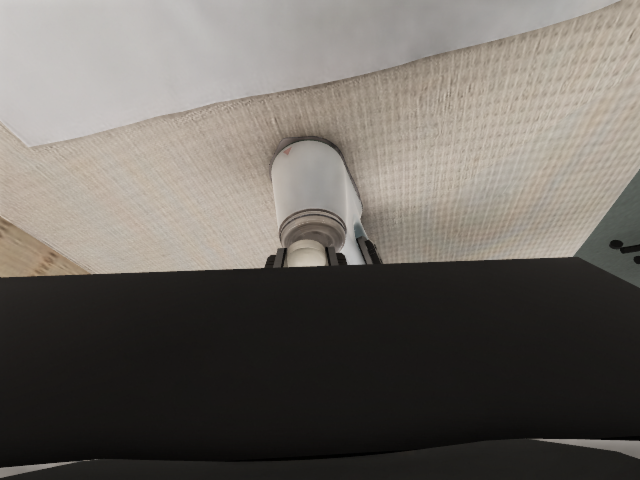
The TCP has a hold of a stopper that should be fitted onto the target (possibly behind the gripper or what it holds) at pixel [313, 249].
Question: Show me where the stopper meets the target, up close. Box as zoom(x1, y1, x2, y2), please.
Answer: zoom(260, 210, 360, 310)
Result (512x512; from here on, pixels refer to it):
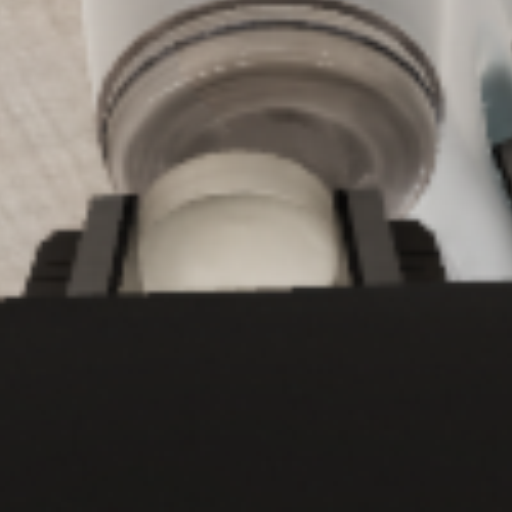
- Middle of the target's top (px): [275, 202]
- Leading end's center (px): [237, 224]
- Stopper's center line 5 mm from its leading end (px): [238, 248]
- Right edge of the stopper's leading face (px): [336, 220]
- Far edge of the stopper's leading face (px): [241, 290]
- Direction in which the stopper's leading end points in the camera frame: [-0.05, -0.68, 0.73]
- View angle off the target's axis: 50.2°
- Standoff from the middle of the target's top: 4.2 mm
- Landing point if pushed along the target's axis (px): [236, 203]
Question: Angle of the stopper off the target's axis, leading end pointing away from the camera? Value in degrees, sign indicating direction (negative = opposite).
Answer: 5.3
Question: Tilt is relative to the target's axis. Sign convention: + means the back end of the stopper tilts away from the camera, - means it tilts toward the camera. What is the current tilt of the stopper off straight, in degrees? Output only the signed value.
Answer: -5.3
